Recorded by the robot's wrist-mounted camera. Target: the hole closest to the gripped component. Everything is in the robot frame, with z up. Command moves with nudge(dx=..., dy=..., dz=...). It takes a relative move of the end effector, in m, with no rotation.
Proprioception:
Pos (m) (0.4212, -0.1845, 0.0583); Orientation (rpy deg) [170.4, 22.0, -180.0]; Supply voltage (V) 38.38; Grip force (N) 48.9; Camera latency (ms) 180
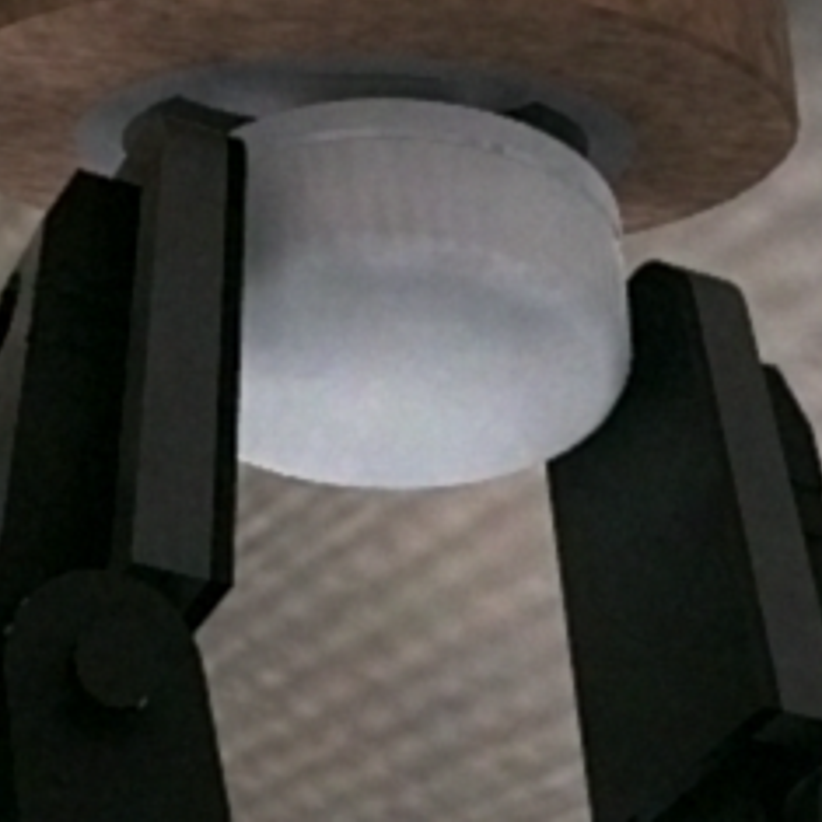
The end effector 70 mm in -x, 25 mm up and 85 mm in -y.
nudge(dx=-0.0700, dy=-0.0850, dz=0.0250)
